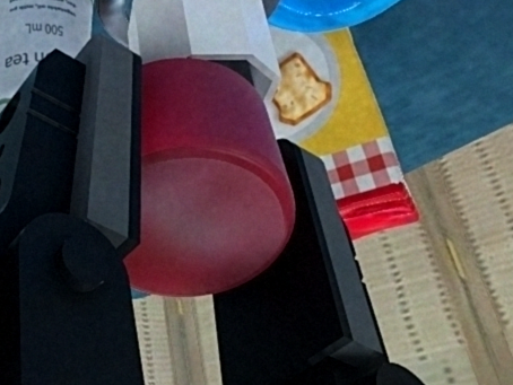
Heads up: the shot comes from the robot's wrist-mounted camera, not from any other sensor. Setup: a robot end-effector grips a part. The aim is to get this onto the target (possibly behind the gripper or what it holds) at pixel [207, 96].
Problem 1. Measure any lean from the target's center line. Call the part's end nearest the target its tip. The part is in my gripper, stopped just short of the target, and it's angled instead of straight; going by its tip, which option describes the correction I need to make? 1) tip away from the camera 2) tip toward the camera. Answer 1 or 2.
2
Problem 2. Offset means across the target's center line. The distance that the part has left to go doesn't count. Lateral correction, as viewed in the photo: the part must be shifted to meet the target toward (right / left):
Right
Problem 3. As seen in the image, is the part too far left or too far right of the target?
Too far left
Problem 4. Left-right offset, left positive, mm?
6 mm
